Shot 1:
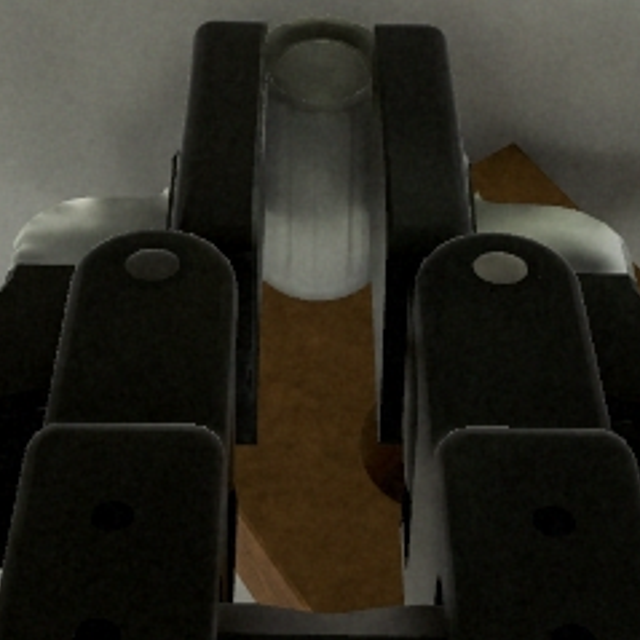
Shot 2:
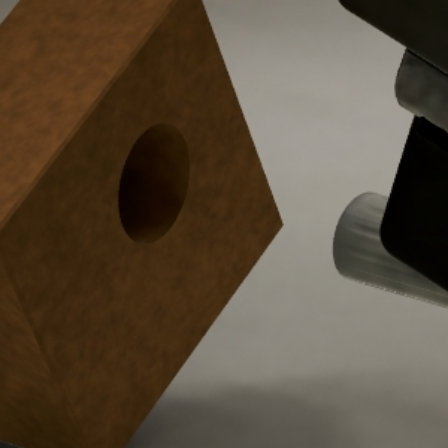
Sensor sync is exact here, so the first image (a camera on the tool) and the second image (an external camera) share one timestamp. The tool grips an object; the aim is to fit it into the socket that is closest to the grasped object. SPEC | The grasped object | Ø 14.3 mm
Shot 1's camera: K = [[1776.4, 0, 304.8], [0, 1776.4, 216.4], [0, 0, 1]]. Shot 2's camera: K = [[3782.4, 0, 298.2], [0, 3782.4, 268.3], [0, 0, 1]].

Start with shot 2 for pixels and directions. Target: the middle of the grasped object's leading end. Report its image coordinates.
(360, 235)
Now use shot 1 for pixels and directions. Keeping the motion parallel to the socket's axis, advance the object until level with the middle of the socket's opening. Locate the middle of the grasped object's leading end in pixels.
(344, 412)
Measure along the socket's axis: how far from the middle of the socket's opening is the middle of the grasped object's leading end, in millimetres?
31.5 mm
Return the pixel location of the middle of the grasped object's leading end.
(317, 249)
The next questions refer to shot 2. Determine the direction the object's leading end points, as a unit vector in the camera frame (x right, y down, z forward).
[-0.77, -0.24, 0.60]
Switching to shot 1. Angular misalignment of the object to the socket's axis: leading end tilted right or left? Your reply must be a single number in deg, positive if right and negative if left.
-7
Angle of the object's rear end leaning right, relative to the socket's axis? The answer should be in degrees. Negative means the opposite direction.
7
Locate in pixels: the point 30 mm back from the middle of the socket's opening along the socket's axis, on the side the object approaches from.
(428, 286)
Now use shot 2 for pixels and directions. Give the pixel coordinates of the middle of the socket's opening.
(154, 183)
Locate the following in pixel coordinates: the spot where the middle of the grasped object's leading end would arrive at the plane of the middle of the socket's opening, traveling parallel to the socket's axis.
(194, 197)
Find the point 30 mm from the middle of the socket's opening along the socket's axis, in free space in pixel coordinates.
(313, 221)
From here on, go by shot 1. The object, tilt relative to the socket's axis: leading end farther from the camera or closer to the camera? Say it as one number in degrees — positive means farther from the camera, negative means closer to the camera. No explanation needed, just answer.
0
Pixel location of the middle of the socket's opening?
(442, 440)
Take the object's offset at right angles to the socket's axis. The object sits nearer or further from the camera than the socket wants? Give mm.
Further, 5.6 mm.
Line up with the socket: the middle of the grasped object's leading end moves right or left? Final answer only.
right
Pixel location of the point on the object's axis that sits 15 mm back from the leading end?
(319, 154)
